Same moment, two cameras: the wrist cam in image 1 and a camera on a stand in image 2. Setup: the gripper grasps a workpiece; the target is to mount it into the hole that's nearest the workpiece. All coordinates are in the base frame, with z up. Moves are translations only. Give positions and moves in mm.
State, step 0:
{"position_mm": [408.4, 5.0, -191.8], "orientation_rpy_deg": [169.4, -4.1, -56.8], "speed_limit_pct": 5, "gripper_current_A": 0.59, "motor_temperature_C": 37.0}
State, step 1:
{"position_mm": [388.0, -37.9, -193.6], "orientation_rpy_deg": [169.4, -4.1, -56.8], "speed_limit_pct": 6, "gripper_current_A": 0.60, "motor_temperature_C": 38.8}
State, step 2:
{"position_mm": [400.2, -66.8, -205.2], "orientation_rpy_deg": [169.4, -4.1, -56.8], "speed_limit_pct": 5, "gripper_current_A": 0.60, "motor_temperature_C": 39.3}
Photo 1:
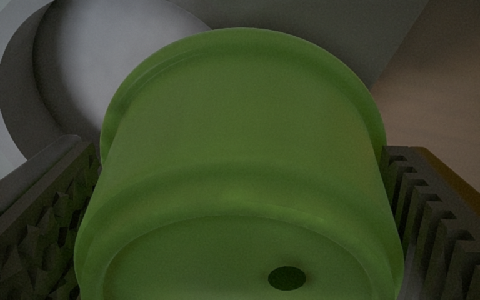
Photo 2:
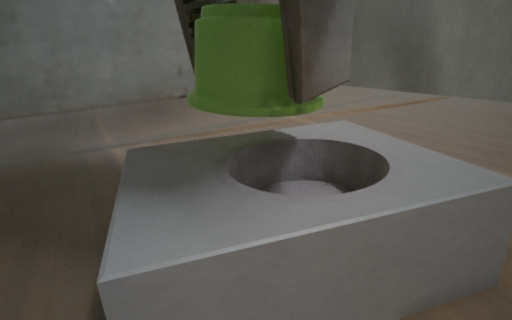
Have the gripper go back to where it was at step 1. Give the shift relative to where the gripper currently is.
[-12.2, 28.9, 11.6]
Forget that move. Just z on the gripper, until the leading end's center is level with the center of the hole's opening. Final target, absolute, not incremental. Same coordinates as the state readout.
[400.2, -66.8, -223.0]
